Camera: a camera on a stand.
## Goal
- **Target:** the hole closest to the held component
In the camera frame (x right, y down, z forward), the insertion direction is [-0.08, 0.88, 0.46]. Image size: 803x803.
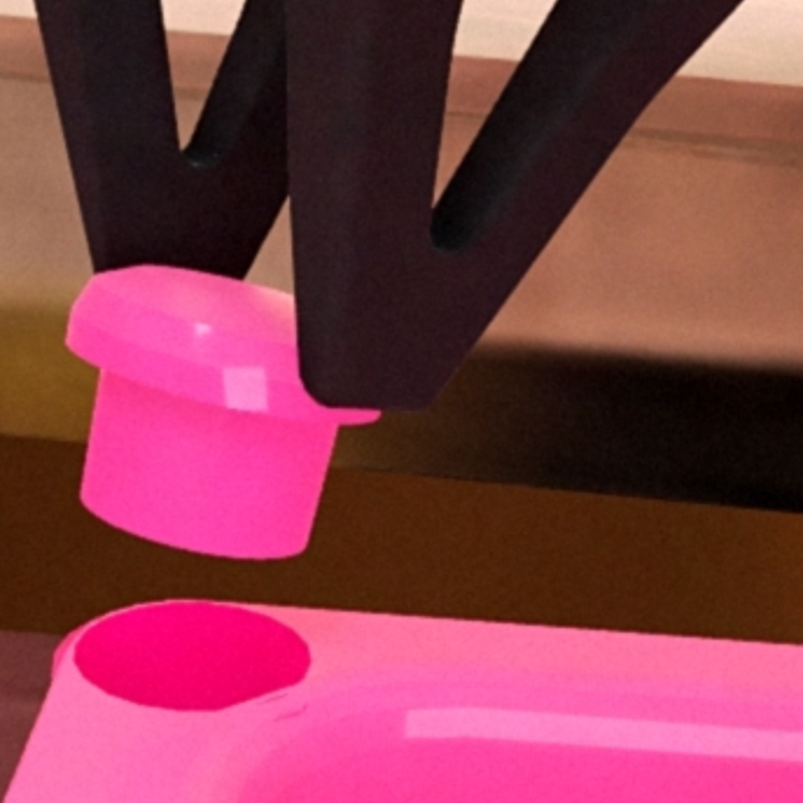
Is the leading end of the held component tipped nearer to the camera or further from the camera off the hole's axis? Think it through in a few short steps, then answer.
If it were straight, the held component would be seen about 67° from end-on
It's seen about 74° from end-on
Its rear end leans 74 - 67 = 7° further from the camera, so its leading end points nearer to the camera
Answer: nearer

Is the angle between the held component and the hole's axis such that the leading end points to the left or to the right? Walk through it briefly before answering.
Leading end at (195, 517)
20 mm back along its center line: (239, 311)
If it were straight, that would be at (200, 311)
The difference has a component of 39.0 px to the right
At about 11.07 px/mm, that's 39.0 / 11.07 = 3.5 mm
Its rear end leans asin(3.5 / 20) = 10° that way, so its leading end points to the left
Answer: left

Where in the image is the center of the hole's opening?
(193, 654)

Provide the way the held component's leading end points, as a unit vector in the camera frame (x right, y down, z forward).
[-0.24, 0.91, 0.33]

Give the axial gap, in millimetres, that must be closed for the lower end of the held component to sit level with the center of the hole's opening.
15.0 mm

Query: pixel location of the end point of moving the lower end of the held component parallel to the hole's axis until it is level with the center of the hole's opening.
(191, 654)
